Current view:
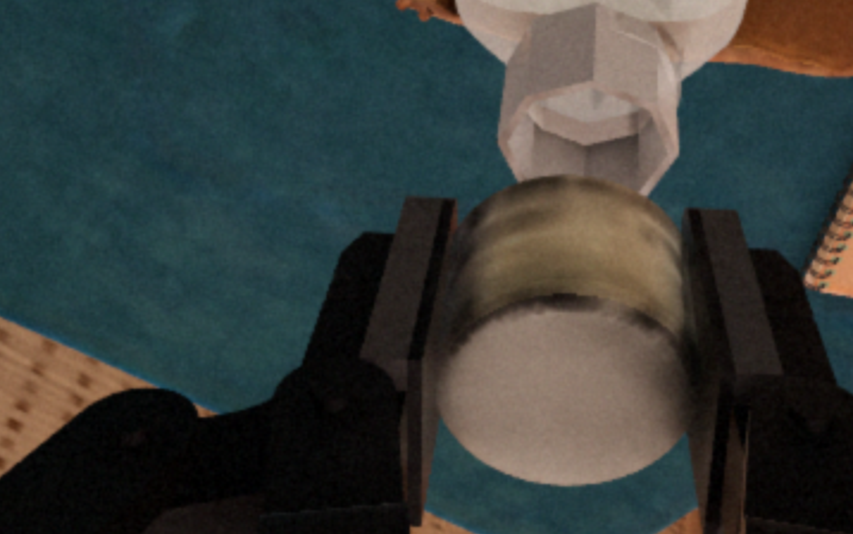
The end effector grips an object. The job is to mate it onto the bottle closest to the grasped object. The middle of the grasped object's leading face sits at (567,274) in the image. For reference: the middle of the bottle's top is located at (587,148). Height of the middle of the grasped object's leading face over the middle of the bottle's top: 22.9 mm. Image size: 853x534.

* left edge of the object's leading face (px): (444,270)
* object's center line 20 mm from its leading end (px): (567,389)
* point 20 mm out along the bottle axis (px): (584,254)
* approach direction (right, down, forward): [0.05, -0.60, 0.80]
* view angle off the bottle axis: 45°
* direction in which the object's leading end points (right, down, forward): [0.02, -0.46, 0.89]
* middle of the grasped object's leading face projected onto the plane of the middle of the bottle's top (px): (573,150)
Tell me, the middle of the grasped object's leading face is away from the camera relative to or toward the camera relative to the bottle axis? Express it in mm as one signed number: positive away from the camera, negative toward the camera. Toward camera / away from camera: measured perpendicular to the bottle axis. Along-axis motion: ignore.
+1
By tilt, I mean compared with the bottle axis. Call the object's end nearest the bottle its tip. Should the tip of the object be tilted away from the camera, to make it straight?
No
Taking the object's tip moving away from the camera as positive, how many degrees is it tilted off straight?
10°
